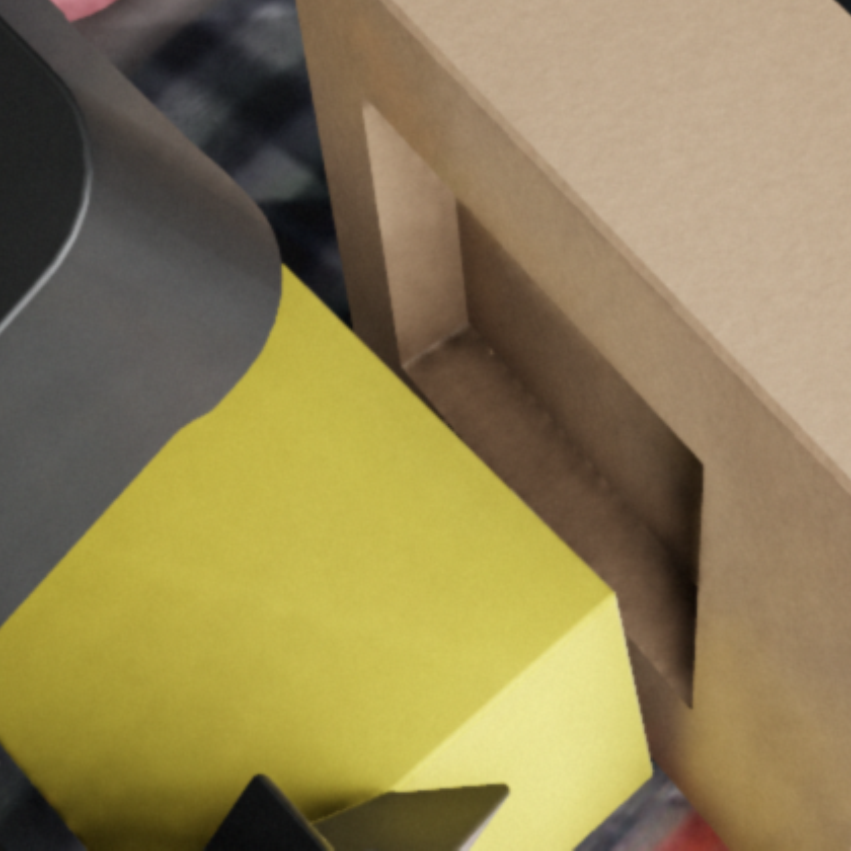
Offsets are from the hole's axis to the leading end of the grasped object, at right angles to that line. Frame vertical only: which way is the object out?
Toward the bottom
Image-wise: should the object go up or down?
Up
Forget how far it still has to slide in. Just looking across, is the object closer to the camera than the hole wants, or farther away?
farther away
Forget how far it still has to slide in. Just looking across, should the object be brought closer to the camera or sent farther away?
closer
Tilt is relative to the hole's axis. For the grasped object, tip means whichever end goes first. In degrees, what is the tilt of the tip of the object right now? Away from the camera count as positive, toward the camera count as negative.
-3°
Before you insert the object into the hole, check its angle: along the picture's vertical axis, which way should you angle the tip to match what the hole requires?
Down
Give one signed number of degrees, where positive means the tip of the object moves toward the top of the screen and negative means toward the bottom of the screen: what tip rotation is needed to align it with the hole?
-6
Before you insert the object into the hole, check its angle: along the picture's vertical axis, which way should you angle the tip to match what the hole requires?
Down
